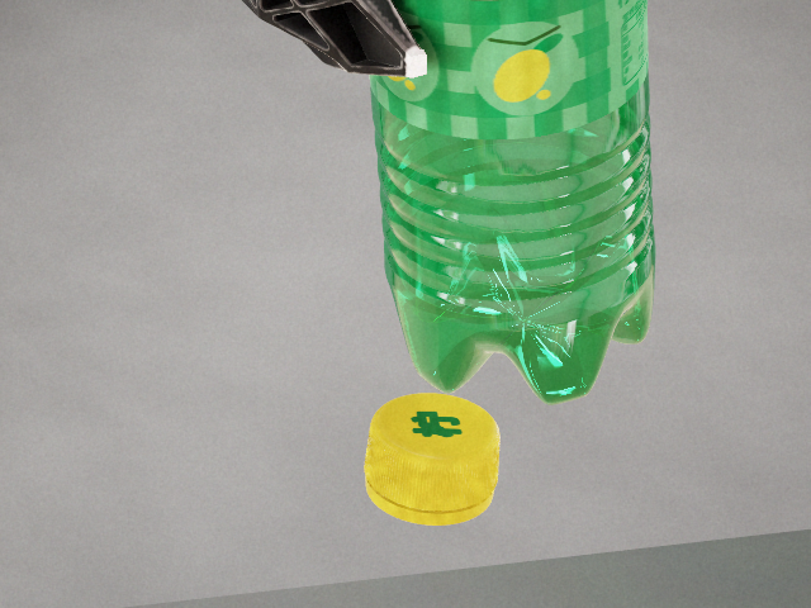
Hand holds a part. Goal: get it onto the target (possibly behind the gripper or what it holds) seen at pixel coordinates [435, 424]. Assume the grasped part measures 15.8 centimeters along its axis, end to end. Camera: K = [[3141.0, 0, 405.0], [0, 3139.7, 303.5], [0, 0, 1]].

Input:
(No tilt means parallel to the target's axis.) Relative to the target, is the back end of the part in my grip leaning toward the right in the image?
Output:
No

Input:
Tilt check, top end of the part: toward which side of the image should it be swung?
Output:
Right

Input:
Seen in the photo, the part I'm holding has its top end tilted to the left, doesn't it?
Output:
Yes

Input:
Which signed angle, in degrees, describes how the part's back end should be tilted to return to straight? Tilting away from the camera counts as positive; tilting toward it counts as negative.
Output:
+3.4°

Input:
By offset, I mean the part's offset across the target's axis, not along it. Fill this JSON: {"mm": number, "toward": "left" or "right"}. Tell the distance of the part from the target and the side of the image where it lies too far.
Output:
{"mm": 17.7, "toward": "right"}

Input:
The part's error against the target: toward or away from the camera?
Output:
Away

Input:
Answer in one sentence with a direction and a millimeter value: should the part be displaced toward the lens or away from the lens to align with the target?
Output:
It should be displaced 3.3 mm toward the lens.
